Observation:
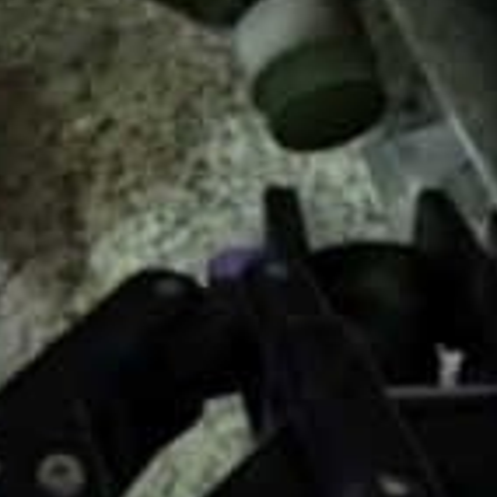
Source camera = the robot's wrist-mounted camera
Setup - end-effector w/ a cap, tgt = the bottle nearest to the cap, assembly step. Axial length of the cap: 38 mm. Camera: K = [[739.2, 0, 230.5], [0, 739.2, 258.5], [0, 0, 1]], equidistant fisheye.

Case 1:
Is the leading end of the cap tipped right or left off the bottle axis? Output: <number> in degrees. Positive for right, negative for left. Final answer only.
14
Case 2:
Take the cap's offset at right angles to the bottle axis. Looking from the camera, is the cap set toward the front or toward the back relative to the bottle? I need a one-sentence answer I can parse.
It is set toward the back.
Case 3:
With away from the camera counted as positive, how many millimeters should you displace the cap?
-11 mm
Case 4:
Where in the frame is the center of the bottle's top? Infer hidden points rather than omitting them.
(330, 118)
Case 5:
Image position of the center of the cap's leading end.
(363, 268)
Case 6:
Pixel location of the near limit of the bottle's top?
(319, 85)
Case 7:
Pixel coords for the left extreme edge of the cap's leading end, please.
(294, 275)
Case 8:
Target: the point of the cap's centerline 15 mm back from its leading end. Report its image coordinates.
(367, 335)
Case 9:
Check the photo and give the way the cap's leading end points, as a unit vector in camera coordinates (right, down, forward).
[0.00, -0.93, 0.37]
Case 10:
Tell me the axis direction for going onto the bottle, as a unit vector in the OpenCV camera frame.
[-0.23, -0.89, 0.39]
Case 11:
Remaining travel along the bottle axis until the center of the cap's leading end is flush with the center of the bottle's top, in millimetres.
31 mm
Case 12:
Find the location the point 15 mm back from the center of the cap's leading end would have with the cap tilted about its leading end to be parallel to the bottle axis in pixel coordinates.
(384, 332)
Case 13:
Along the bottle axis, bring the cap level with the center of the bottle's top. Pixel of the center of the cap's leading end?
(321, 146)
